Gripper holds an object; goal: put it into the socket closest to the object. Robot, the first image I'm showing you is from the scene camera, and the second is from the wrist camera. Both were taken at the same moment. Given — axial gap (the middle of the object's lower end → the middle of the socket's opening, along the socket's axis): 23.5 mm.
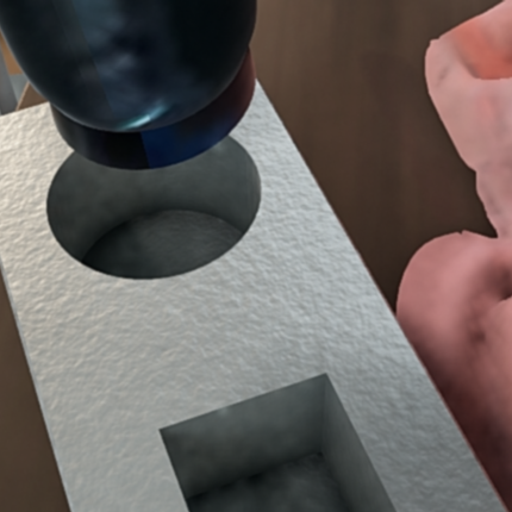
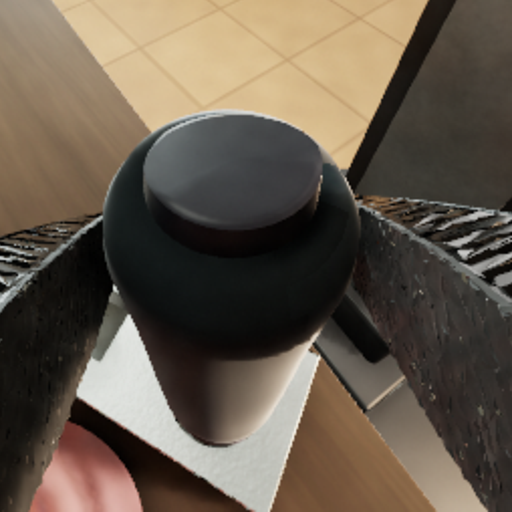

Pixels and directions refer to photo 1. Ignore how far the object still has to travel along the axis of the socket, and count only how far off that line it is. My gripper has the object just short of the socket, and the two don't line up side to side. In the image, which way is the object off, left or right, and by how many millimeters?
Right, 3.1 mm
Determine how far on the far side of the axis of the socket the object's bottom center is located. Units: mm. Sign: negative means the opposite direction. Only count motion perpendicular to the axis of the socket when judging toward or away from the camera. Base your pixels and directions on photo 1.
2.5
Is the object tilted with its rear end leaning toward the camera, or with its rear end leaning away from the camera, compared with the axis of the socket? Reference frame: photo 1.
Toward
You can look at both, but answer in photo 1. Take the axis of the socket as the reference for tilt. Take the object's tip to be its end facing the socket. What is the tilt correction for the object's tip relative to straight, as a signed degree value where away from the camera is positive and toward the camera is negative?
-5°
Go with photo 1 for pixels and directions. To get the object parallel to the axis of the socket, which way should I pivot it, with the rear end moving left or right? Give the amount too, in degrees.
Right, 5 degrees
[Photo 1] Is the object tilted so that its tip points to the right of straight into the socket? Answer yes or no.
yes
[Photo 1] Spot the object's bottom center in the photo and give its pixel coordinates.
(153, 91)
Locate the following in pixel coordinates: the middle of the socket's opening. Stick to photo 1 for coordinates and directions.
(153, 193)
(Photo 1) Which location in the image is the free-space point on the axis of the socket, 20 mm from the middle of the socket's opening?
(140, 118)
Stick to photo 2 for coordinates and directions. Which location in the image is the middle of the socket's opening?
(217, 388)
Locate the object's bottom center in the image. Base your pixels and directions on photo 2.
(219, 389)
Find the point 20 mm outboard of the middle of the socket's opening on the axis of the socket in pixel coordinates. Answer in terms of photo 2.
(218, 379)
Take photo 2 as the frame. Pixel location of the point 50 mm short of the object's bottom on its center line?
(221, 341)
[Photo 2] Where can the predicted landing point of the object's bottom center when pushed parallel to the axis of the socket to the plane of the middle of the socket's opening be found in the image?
(217, 398)
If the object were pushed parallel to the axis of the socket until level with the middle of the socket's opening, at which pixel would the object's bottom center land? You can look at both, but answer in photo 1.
(166, 182)
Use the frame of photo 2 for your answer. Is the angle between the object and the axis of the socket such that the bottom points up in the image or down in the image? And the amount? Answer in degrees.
Down, 7 degrees
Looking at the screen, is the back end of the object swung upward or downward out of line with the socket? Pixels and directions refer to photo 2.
upward
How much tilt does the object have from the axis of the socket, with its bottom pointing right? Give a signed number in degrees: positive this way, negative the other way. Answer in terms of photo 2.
1
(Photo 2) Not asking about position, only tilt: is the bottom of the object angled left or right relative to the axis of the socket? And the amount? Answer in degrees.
Right, 1 degree
